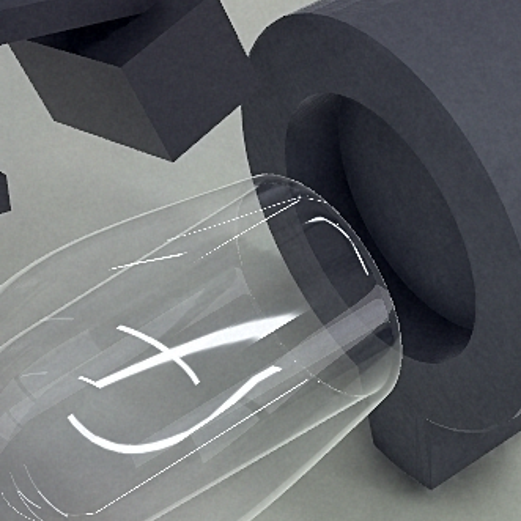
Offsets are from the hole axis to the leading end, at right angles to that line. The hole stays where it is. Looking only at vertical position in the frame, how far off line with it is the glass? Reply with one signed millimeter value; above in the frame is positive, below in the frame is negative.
-4.8 mm

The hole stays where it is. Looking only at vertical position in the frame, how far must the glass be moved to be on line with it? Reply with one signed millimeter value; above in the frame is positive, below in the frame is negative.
+4.8 mm

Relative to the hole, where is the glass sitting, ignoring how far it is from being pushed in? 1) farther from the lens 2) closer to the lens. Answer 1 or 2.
1

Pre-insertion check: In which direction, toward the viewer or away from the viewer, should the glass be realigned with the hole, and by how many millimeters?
Toward the viewer, 3.8 mm

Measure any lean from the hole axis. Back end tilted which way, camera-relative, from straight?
Toward the camera.
